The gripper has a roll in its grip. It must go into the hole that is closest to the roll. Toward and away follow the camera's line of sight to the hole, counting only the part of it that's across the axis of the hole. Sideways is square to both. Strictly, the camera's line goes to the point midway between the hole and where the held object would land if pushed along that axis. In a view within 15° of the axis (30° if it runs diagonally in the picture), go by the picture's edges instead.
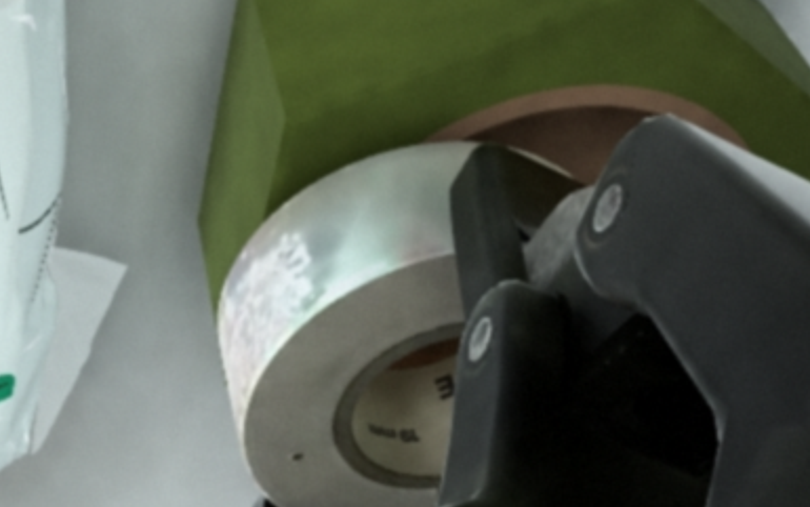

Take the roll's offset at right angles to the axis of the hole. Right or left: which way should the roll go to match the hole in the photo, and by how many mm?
Right, 17.2 mm
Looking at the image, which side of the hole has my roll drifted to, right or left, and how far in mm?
Left, 17.2 mm
